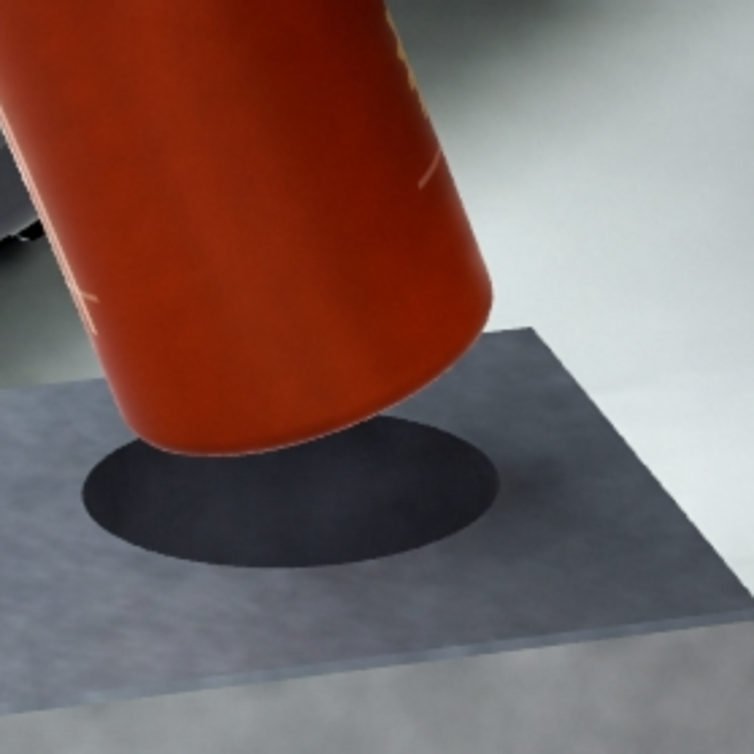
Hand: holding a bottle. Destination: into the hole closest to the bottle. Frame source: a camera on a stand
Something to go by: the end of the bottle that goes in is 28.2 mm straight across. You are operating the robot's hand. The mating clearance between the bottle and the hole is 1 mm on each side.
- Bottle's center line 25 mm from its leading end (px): (196, 65)
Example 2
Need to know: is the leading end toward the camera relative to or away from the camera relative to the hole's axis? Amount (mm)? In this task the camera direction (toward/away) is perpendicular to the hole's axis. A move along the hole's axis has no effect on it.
Toward, 0.8 mm
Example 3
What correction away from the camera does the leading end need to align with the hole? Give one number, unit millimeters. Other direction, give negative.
0.8
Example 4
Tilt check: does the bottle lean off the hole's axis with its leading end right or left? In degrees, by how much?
Right, 18.4 degrees
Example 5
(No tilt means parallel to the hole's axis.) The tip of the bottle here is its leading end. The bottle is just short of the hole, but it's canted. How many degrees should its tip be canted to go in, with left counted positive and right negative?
+18.4°
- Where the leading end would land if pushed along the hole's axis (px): (321, 489)
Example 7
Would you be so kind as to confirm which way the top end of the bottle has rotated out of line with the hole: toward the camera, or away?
Toward
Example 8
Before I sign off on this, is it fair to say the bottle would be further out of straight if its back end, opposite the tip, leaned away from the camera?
No
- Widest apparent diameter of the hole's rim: 418 px
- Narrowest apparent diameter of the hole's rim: 158 px
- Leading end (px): (317, 370)
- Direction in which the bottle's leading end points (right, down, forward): [0.37, 0.84, 0.40]
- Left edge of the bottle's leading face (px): (136, 431)
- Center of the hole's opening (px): (290, 486)
